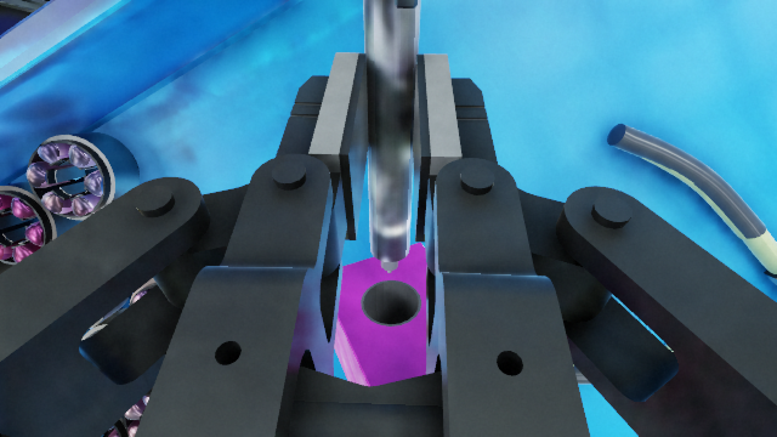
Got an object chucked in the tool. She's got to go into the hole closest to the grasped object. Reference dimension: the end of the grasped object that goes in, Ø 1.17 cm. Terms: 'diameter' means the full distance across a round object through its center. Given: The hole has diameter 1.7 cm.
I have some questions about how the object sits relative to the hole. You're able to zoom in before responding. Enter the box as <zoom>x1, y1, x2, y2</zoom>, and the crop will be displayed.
<zoom>260, 150, 490, 380</zoom>
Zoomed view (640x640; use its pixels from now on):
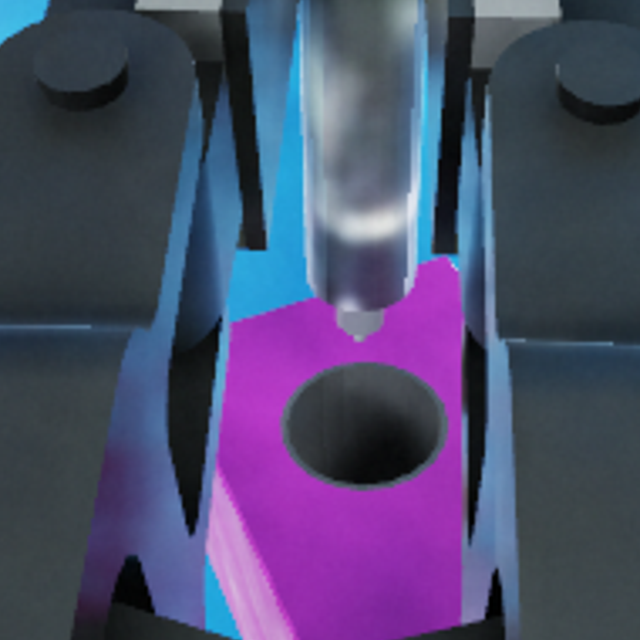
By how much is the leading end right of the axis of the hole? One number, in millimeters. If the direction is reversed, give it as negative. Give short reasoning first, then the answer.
Leading end at (360, 340), hole at (364, 422)
Gap along the axis ≈ 5.0 mm
Pushed straight in, it lands at (360, 371)
Its miss has a component of 3.3 px left
Scale that way ≈ 8.85 px/mm
Offset = 3.3 / 8.85 = 0.4 mm
Final answer: -0.4
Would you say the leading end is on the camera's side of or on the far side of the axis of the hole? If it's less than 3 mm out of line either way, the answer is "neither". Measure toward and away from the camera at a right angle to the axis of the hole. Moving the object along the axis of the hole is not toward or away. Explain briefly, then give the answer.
Leading end at (360, 340), hole at (364, 422)
Gap along the axis ≈ 5.0 mm
Pushed straight in, it lands at (360, 371)
Its miss has a component of 51.7 px away from the camera
Scale that way ≈ 6.63 px/mm
Offset = 51.7 / 6.63 = 7.8 mm
Final answer: Far side
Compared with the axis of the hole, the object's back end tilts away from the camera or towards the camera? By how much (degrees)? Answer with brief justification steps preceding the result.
Leading end at (360, 340)
30 mm back along its center line: (361, 122)
If it were straight, that would be at (356, 120)
The difference has a component of 2.9 px towards the camera
At about 5.84 px/mm, that's 2.9 / 5.84 = 0.5 mm
Its back end leans asin(0.5 / 30) = 1° that way, so its leading end points away from the camera
Final answer: Towards, 1 deg
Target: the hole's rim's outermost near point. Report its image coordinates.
(365, 485)
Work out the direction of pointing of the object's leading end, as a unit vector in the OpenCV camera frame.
[0.00, 0.78, 0.63]
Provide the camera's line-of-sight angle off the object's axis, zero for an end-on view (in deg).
44 deg
